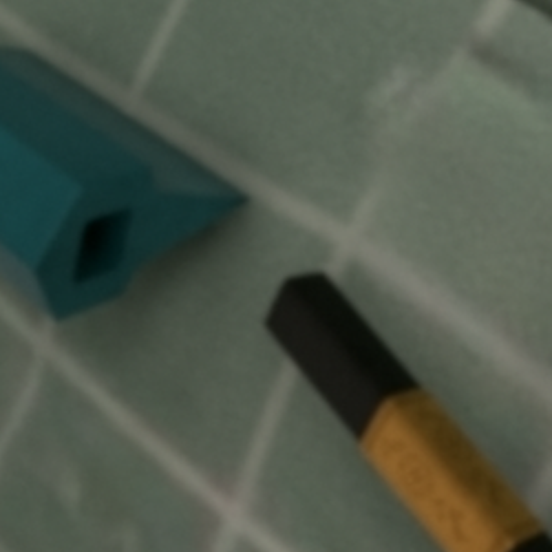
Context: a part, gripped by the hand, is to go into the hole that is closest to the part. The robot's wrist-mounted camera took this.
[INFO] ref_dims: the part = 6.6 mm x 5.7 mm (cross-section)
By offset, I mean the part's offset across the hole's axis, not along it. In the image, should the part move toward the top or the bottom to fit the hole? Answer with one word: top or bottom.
bottom

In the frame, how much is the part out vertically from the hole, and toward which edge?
7.3 mm, toward the top edge

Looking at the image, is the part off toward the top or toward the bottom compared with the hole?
It's off toward the top of the image.

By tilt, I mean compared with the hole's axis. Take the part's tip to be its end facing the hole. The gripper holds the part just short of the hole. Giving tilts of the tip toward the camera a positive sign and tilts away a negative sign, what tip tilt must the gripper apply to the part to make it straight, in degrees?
+2°

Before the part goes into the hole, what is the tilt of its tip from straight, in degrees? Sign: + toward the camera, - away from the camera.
-2°

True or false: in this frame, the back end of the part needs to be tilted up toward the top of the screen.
True

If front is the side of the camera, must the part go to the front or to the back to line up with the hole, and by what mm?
To the back, 5.4 mm.

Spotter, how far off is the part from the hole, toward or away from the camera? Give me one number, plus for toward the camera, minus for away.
+5.4 mm

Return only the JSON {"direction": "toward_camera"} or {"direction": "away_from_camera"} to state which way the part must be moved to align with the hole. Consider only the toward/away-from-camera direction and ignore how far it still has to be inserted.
{"direction": "away_from_camera"}
